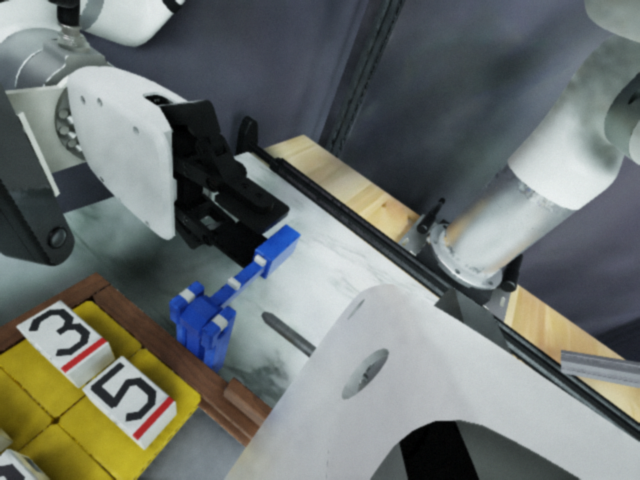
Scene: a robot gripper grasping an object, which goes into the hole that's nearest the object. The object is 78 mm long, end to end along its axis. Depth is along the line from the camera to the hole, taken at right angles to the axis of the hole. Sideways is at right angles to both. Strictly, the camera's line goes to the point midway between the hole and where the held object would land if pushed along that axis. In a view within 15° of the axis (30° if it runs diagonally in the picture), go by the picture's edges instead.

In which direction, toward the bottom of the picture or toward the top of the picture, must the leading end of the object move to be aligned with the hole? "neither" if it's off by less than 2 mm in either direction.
down
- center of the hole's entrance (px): [222, 332]
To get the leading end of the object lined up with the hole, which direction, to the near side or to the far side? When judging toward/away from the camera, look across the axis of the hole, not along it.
far side
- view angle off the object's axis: 80 degrees
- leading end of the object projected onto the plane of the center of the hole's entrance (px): [244, 299]
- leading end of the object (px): [262, 313]
